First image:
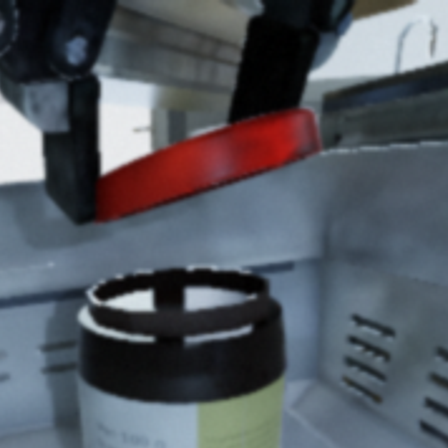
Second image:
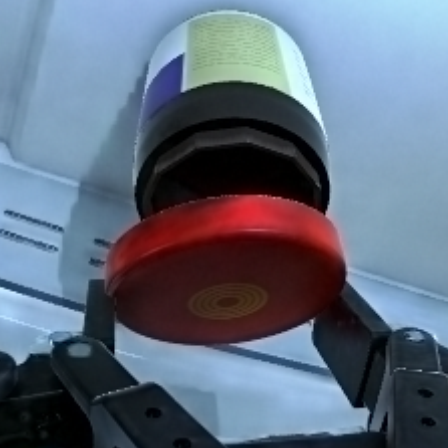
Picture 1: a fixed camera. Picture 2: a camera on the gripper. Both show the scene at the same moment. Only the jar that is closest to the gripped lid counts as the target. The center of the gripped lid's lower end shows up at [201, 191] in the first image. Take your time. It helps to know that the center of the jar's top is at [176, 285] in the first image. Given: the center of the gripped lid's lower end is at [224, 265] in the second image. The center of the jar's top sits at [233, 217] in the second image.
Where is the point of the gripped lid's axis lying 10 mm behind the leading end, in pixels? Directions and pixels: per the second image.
[227, 298]

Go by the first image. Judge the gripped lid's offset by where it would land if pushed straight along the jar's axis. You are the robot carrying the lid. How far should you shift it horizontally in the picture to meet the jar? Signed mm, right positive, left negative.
-7.5 mm

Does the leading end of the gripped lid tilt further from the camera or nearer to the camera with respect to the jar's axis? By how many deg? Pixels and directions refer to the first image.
nearer, 5°

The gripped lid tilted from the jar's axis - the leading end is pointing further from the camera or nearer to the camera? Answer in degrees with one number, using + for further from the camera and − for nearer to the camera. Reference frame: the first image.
-5

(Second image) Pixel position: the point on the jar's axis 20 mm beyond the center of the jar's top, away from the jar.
[233, 264]

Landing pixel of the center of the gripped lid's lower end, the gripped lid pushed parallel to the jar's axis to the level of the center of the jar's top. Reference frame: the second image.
[224, 197]

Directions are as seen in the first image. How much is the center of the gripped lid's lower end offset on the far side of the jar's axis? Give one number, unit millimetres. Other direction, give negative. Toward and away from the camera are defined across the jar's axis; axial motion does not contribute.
-3.9

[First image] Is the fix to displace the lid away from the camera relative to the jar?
Yes

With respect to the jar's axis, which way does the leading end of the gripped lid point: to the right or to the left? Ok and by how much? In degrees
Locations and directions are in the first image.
right, 13°

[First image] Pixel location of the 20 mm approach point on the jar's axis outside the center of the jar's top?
[175, 219]

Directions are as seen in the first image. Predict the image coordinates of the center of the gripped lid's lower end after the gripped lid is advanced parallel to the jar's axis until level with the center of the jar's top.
[201, 287]

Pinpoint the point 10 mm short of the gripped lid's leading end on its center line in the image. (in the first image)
[192, 155]

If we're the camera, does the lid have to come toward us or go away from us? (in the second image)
away from us

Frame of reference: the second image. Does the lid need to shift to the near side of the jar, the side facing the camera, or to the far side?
far

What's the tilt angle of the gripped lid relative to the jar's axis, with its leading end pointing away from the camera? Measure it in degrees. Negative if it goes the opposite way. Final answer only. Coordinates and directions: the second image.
-13

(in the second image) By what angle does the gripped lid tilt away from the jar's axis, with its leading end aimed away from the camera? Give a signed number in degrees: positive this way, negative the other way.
-13
